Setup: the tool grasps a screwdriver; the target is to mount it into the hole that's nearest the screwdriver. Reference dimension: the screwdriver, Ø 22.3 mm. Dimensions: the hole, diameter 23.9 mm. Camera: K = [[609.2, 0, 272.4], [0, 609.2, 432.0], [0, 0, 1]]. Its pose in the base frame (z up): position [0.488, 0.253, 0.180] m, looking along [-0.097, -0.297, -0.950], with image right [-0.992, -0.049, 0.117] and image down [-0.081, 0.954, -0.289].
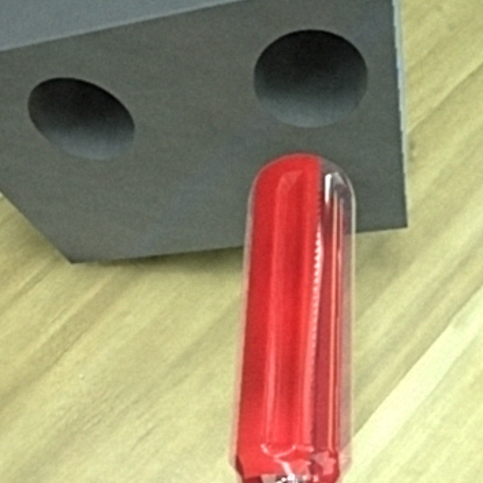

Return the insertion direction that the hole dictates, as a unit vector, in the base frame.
[0.00, -1.00, 0.00]
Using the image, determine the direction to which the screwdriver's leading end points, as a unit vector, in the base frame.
[0.00, -1.00, -0.01]
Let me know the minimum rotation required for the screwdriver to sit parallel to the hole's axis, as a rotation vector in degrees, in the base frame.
[0, 0, 0]
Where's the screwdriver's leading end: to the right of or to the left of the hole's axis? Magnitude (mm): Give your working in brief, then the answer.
Leading end at [302, 181], hole at [310, 82]
Gap along the axis ≈ 18.7 mm
Pushed straight in, it lands at [305, 110]
Its miss has a component of 3.7 px to the left
Scale that way ≈ 4.67 px/mm
Offset = 3.7 / 4.67 = 0.8 mm
Answer: Left, 0.8 mm
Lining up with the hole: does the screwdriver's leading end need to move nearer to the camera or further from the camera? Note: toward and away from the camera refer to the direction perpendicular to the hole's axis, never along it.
Nearer
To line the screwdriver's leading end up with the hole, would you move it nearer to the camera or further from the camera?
Nearer
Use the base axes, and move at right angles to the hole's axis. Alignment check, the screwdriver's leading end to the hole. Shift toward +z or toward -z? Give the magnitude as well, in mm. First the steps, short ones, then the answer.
Move to the right ≈ 0.8 mm, along [-0.99, 0.00, 0.14]
Move further from the camera ≈ -7.3 mm, along [-0.14, 0.00, -0.99]
z: 0.8 × 0.14 + -7.3 × -0.99 = 7.3 mm
Answer: +z, 7.3 mm
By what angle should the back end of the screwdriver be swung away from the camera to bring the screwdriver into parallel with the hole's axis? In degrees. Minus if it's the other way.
0
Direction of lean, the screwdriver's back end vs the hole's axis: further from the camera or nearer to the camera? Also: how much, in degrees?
0°
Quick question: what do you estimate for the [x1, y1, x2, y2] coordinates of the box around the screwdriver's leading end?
[258, 148, 346, 209]
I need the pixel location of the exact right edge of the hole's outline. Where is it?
[368, 83]
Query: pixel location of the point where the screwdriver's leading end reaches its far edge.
[301, 209]
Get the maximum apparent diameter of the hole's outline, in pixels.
115 px
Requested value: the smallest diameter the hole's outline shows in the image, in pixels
97 px
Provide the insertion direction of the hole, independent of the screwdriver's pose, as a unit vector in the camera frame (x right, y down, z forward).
[0.05, -0.95, 0.30]
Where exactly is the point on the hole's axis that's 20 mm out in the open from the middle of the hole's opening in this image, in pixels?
[307, 161]
